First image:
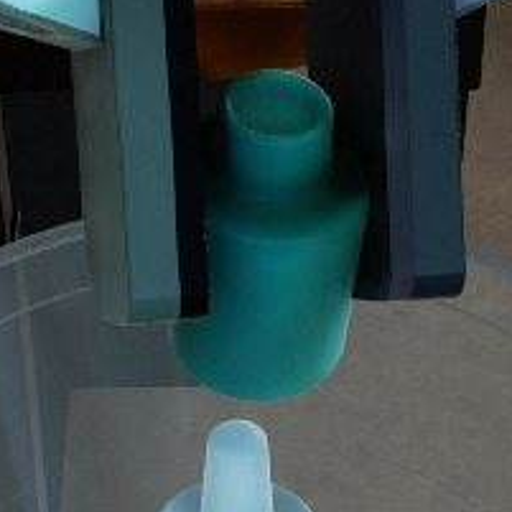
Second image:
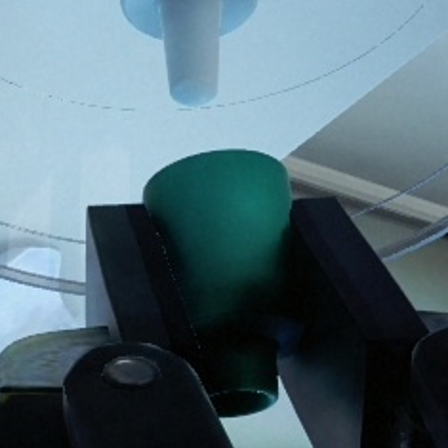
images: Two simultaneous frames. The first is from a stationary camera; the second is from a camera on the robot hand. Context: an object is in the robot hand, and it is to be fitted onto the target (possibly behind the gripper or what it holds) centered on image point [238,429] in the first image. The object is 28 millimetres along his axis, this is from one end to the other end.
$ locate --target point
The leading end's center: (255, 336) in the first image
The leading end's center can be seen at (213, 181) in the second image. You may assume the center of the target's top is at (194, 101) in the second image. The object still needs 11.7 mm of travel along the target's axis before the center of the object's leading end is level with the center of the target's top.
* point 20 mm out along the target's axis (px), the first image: (240, 272)
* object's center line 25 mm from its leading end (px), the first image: (273, 128)
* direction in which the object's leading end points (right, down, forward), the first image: [-0.04, 0.69, 0.73]
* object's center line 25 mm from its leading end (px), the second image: (231, 382)
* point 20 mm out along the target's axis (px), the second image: (203, 243)
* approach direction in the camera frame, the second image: [0.02, -0.84, 0.54]
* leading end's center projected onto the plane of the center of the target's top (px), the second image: (208, 100)
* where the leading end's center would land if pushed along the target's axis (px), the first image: (252, 425)
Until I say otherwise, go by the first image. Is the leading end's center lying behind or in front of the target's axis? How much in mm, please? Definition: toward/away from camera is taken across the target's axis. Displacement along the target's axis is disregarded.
behind, 1 mm
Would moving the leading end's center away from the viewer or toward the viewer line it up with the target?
toward
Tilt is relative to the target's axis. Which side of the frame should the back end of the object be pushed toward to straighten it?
Left
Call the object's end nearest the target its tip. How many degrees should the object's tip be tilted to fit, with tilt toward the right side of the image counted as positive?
3°
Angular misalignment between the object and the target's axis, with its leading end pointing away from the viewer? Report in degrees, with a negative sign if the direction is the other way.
+4
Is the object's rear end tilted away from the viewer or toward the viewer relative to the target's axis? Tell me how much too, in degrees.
toward, 4 degrees
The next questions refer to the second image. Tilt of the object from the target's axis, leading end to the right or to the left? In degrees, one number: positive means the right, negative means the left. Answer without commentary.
-1
